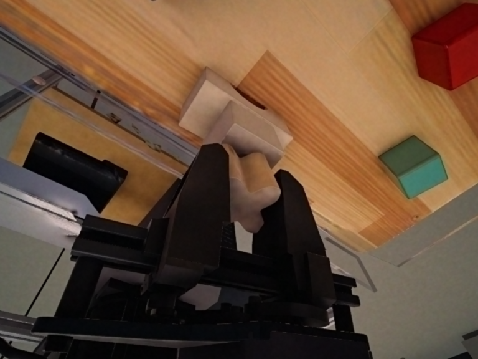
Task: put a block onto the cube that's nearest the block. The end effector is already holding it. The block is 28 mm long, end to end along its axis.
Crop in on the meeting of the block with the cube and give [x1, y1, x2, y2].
[160, 40, 360, 240]
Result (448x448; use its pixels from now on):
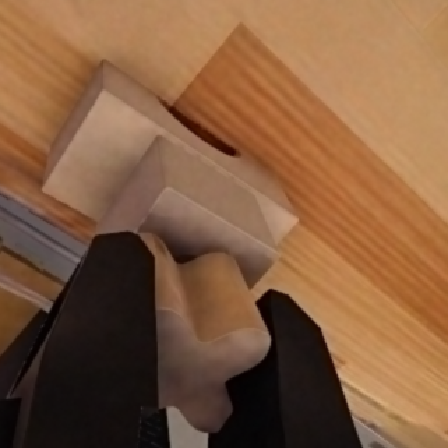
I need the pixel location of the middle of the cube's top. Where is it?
(186, 274)
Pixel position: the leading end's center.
(167, 292)
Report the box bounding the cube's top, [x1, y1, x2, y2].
[90, 185, 283, 346]
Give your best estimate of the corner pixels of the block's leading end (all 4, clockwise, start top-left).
(131, 227), (240, 256), (198, 348), (96, 326)
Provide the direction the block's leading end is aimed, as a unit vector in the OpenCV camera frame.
[-0.14, -0.55, 0.82]
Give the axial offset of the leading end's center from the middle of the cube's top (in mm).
4
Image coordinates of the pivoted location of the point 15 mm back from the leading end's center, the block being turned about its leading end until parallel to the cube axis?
(173, 337)
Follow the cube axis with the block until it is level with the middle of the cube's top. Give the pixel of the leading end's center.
(165, 282)
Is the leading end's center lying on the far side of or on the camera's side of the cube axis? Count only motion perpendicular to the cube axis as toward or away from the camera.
Far side
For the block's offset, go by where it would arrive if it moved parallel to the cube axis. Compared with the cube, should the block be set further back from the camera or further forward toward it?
Further forward
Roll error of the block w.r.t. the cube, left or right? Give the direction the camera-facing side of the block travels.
Left
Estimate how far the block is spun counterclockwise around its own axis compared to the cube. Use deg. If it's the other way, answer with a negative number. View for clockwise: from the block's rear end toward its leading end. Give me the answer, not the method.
14
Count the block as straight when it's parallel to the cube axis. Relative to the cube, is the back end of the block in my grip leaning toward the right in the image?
Yes
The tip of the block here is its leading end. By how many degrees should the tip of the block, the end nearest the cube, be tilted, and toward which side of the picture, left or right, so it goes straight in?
3° to the right
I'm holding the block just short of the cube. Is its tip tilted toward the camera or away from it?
Away from the camera.
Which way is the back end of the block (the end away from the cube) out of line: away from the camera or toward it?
Toward it
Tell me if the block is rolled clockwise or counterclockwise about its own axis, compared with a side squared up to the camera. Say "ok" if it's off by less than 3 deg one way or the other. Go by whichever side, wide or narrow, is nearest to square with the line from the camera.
Clockwise
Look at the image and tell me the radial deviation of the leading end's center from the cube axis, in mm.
5
